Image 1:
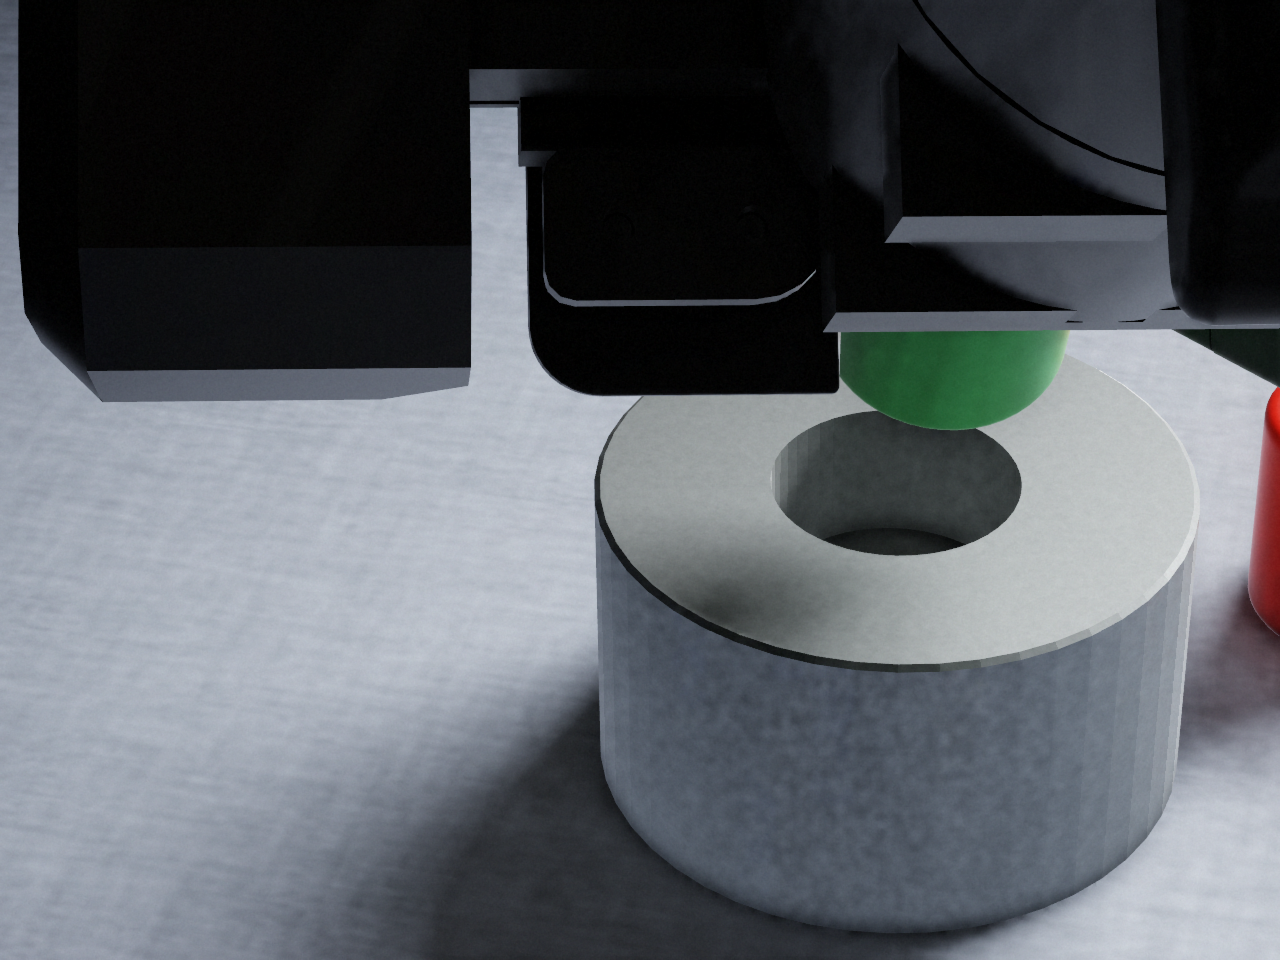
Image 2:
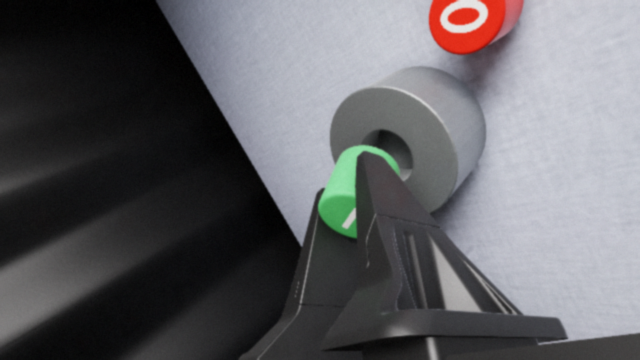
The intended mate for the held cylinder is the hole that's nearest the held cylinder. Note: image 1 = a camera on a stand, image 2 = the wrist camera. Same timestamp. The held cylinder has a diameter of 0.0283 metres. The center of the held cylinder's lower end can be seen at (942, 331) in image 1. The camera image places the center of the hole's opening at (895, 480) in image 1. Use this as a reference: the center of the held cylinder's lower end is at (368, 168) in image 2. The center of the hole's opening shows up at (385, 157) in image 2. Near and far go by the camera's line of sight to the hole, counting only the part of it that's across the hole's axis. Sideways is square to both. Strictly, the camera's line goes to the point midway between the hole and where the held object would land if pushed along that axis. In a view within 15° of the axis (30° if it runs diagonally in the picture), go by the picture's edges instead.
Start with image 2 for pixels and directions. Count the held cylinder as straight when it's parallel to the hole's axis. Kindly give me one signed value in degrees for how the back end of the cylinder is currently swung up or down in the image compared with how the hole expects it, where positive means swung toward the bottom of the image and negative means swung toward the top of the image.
+22.3°

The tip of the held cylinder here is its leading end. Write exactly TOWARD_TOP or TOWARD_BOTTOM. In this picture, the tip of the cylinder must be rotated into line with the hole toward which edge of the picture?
TOWARD_BOTTOM

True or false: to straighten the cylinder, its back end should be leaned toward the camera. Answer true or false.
false

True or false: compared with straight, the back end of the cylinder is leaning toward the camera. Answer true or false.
true

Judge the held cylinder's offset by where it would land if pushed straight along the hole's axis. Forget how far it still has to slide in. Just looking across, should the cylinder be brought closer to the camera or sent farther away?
farther away

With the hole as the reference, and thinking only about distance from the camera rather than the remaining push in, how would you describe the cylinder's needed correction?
Further from the camera

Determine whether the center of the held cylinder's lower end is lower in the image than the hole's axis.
no

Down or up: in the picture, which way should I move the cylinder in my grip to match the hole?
down
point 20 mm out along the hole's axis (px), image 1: (900, 338)
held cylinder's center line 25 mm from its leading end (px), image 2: (353, 210)
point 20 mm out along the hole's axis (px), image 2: (363, 174)
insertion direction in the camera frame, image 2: [0.63, -0.44, 0.64]
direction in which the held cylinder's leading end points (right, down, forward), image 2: [0.33, -0.69, 0.64]
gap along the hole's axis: 20.2 mm
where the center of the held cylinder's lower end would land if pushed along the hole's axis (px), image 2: (390, 151)
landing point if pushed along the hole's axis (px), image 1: (936, 475)
